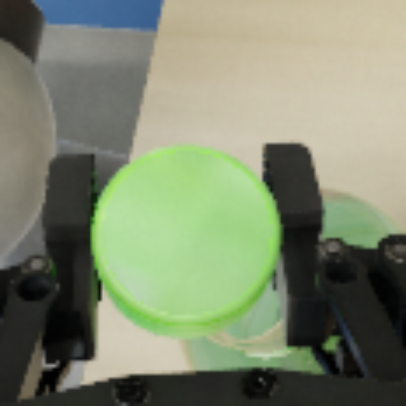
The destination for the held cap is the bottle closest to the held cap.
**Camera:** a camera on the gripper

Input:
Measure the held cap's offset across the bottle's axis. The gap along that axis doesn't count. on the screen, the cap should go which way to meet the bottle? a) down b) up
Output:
a
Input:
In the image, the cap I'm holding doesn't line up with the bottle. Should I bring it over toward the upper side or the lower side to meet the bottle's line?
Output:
lower
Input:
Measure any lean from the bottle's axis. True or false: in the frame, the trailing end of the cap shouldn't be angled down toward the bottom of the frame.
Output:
False
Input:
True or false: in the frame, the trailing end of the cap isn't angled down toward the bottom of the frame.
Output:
True
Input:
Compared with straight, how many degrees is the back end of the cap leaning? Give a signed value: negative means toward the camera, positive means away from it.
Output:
-18°
